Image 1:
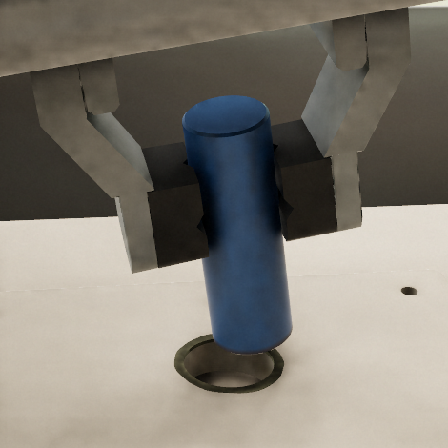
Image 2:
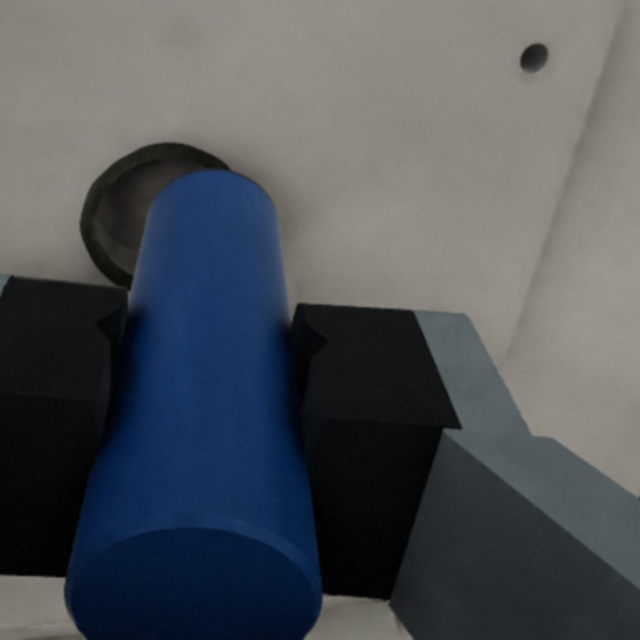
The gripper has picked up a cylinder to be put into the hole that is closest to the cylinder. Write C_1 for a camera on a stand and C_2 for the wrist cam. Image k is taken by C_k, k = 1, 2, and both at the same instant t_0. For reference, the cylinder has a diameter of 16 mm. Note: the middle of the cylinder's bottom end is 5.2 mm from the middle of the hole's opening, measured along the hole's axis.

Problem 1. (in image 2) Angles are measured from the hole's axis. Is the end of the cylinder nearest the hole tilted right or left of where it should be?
right

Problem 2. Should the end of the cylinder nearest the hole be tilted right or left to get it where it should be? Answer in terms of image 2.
left

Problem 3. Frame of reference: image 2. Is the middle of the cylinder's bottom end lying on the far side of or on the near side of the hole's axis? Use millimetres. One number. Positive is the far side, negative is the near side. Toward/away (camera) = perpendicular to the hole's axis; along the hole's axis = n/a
-0.6

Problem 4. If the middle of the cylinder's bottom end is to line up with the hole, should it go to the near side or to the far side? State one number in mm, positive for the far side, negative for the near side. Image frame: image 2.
+0.6
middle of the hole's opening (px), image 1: (228, 362)
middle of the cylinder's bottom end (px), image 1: (252, 332)
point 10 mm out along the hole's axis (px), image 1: (231, 318)
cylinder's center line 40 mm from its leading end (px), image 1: (230, 157)
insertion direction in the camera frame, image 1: [-0.09, 0.90, 0.42]
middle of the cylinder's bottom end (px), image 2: (213, 226)
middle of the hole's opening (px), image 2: (167, 223)
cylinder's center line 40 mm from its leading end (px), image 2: (198, 491)
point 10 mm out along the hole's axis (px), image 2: (175, 262)
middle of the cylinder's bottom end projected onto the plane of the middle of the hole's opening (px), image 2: (206, 208)
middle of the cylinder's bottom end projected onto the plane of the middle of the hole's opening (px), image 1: (251, 354)

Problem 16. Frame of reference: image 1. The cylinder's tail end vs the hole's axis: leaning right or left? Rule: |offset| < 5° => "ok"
left
